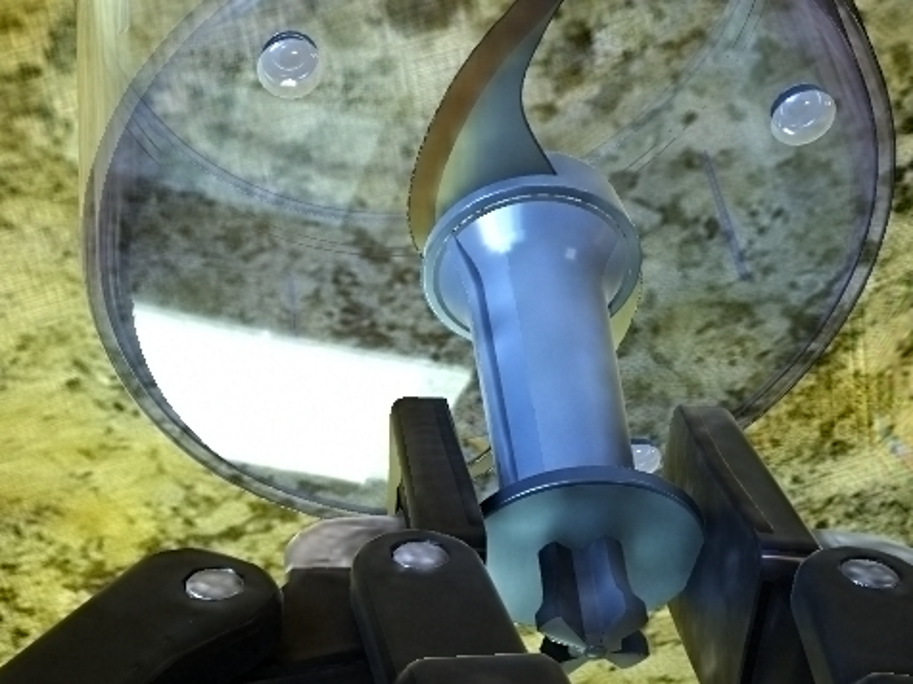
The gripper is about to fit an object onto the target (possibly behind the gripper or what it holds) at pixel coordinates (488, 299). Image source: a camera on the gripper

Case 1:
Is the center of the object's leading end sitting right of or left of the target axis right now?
right
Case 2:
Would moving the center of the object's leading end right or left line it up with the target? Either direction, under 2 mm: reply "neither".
left
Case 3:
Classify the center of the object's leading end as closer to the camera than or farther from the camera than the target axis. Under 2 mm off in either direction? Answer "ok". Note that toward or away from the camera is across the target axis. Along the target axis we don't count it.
closer
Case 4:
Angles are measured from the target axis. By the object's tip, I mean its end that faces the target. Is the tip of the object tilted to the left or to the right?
The tip is tilted to the right.
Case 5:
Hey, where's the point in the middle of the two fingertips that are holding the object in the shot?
(555, 472)
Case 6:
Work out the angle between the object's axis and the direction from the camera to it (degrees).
40
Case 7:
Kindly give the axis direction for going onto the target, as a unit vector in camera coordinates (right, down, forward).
[-0.05, -0.74, 0.67]
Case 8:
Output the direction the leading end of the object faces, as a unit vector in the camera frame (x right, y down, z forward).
[0.00, -0.75, 0.66]
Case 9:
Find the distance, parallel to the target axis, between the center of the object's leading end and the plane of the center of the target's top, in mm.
3.0 mm
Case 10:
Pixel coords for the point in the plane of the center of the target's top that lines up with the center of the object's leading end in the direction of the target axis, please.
(520, 213)
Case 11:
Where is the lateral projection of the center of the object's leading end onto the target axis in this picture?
(491, 313)
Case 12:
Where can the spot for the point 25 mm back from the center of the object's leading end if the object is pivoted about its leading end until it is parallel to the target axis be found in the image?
(556, 354)
